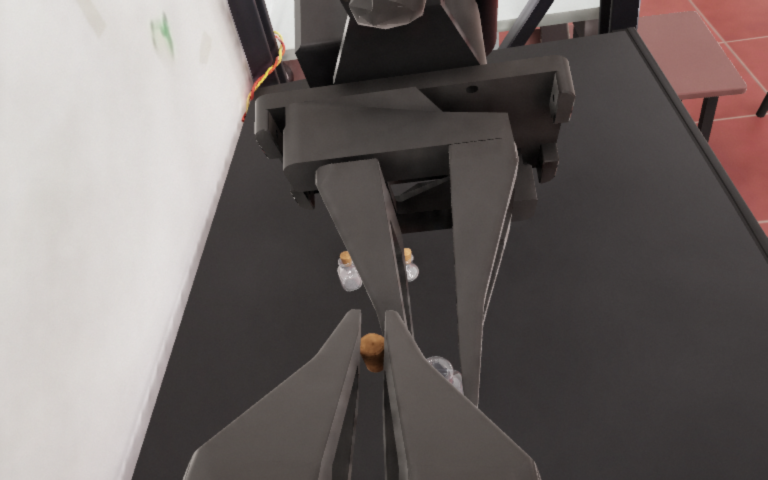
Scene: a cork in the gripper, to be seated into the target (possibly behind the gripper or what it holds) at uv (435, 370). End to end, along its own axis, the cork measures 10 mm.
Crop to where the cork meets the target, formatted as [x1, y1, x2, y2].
[230, 250, 460, 480]
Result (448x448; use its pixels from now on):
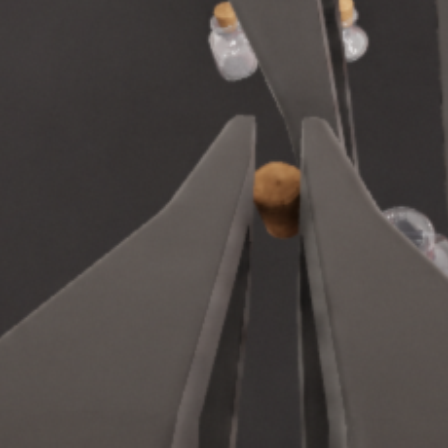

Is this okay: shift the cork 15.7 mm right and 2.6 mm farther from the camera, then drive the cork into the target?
Yes. It's already straight, so go ahead.

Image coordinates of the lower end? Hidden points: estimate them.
(286,226)

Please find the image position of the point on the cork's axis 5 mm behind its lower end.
(280,204)

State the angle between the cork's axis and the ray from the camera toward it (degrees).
37

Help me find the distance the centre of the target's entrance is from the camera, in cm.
18.7 cm

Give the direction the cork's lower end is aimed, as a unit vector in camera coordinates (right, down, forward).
[0.15, 0.73, 0.67]

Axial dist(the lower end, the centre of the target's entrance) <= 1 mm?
no

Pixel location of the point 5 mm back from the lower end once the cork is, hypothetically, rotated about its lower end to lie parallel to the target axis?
(280,204)

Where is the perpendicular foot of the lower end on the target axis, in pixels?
(391,186)

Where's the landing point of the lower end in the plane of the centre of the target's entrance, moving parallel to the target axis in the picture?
(299,272)

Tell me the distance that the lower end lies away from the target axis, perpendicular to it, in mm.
15.9
